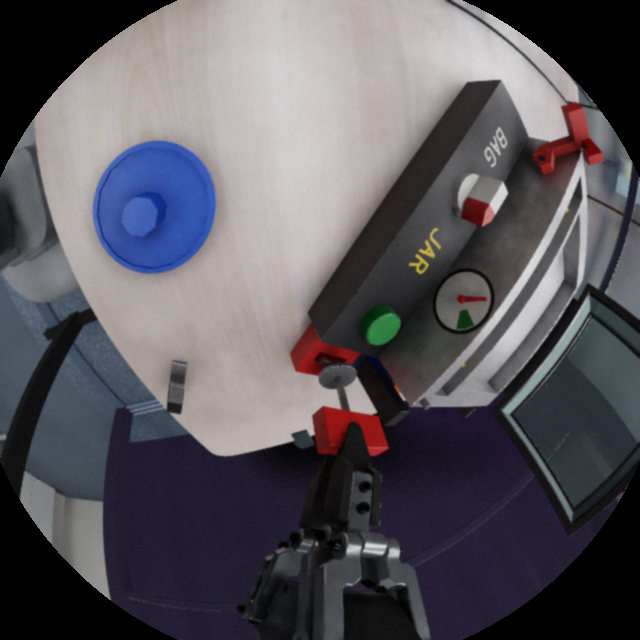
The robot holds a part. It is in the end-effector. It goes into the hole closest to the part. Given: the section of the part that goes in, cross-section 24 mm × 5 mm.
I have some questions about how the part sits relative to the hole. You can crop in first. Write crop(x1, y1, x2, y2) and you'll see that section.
crop(270, 310, 400, 440)
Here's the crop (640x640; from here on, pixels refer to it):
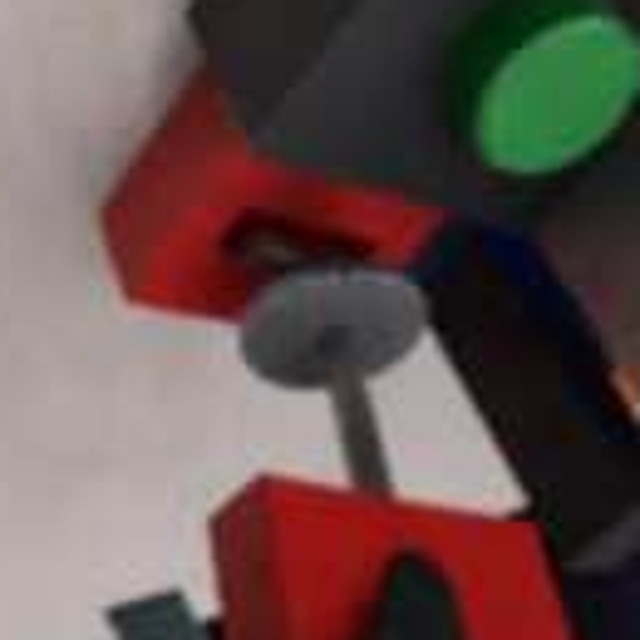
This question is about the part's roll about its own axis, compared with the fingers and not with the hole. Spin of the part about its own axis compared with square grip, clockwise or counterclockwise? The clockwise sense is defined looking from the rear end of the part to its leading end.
Clockwise
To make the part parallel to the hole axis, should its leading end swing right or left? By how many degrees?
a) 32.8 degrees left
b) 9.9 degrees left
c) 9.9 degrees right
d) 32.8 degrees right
b
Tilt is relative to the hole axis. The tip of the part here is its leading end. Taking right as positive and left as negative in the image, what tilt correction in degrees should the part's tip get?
-9.9°
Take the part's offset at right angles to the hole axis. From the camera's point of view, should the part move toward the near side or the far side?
Toward the far side.
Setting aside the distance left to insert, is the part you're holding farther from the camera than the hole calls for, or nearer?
Nearer
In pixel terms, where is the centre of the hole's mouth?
(302, 246)
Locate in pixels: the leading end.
(315, 255)
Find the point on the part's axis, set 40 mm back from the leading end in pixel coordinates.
(373, 492)
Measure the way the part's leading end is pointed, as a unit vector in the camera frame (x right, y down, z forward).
[-0.14, -0.62, 0.77]
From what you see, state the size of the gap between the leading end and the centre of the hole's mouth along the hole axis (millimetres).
5 mm
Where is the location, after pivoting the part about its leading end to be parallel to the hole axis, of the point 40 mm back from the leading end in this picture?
(427, 476)
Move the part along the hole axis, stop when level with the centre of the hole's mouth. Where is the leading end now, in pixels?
(303, 232)
